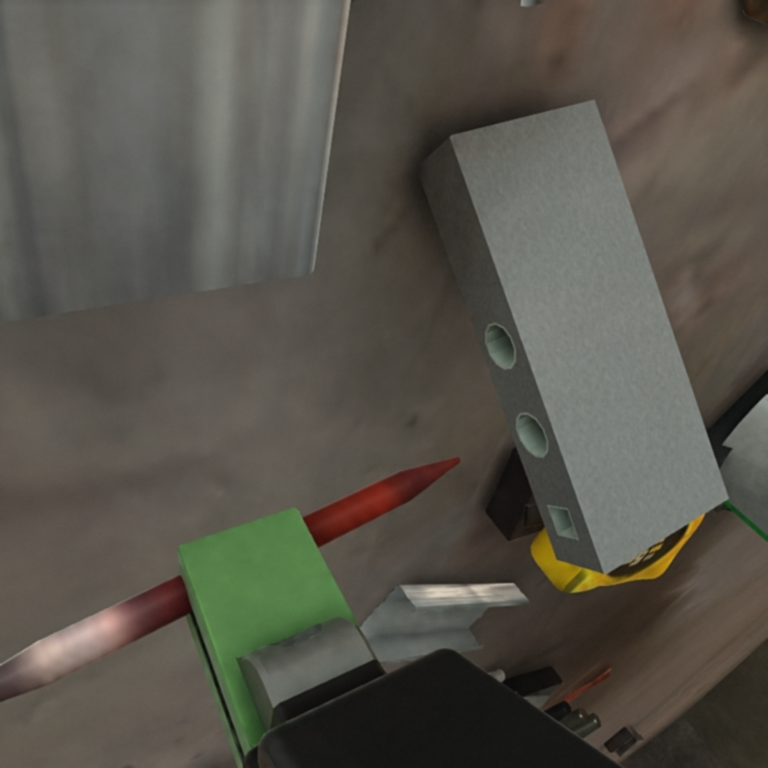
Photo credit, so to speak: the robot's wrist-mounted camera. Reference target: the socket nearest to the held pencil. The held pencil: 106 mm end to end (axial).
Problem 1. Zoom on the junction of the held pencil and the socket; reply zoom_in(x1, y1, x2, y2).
zoom_in(370, 320, 630, 580)
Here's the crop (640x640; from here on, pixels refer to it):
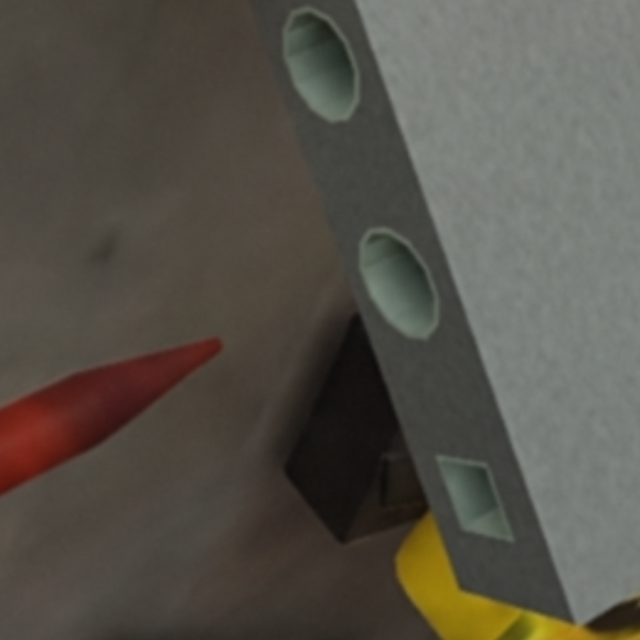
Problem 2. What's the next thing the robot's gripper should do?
Swing the held pencil's back end 12 degrees away from the viewer, pivoting on its leading end. Move the held pencil 2 mm toward the bottom of the picture and 2 mm toward the viewer. Then push it straight in.
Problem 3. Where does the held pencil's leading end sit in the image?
[220, 342]
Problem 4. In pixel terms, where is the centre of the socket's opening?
[397, 283]
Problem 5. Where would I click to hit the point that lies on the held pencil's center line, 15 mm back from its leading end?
[105, 398]
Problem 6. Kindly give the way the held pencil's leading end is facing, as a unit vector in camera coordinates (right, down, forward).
[0.78, -0.29, 0.55]
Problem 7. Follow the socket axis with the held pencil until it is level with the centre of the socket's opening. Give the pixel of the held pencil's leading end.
[376, 268]
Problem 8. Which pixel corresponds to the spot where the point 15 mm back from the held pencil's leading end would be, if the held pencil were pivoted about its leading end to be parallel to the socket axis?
[92, 403]
